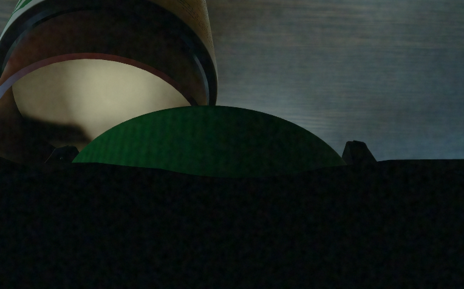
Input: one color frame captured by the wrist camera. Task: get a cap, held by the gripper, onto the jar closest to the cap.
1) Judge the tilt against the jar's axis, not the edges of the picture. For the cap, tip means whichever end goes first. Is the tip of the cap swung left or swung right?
It's swung right.

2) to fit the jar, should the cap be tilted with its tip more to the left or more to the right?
left

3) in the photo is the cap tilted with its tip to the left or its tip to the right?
right

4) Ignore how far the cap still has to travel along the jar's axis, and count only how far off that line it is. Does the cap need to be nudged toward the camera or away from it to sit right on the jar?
Away from it

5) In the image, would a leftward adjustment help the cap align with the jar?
Yes

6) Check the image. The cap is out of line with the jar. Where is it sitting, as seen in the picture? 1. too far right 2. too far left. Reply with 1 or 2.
1

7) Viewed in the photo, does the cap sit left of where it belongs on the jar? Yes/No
No
